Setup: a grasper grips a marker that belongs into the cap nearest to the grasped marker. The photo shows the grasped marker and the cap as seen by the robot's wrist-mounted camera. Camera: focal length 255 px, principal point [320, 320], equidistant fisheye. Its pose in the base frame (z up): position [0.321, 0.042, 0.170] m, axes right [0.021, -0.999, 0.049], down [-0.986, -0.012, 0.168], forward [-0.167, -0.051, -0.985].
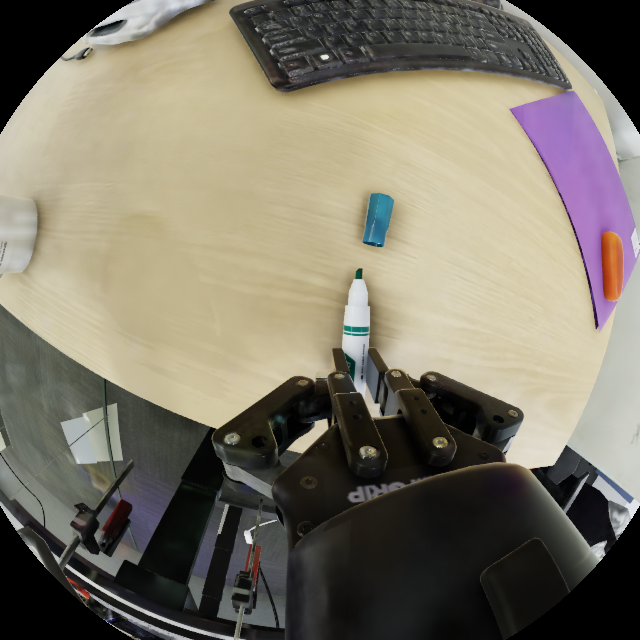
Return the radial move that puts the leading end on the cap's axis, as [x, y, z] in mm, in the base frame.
[-0.9, -4.9, 2.2]
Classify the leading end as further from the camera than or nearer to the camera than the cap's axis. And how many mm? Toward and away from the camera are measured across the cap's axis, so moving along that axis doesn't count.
Hard to tell from this view: probably between 3 mm nearer and 12 mm further. A closer look or another angle would help.
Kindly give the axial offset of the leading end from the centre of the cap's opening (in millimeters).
17 mm
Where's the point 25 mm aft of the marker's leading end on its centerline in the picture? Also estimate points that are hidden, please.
[358, 306]
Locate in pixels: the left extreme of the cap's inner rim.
[363, 242]
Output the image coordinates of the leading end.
[359, 267]
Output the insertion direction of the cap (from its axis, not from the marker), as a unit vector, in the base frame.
[0.98, -0.18, -0.01]
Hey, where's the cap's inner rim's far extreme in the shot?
[372, 245]
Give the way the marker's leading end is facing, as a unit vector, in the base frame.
[1.00, -0.02, -0.05]
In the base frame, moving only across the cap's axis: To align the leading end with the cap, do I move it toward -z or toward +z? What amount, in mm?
Hard to tell from this view: probably between 4 mm -z and 6 mm +z. I'd look again from closer, or from another side.
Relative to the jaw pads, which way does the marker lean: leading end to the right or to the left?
right
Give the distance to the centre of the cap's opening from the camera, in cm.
16.7 cm
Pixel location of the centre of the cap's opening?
[373, 244]
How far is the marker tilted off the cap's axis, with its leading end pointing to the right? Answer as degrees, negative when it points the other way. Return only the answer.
-10
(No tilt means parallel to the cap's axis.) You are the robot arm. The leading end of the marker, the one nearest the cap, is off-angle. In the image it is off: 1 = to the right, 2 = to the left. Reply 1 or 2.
2
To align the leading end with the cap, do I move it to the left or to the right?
right
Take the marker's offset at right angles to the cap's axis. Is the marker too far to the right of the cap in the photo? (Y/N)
N
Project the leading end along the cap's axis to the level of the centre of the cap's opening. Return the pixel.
[364, 242]
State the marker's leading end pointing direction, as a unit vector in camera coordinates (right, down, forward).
[0.04, -0.99, -0.12]
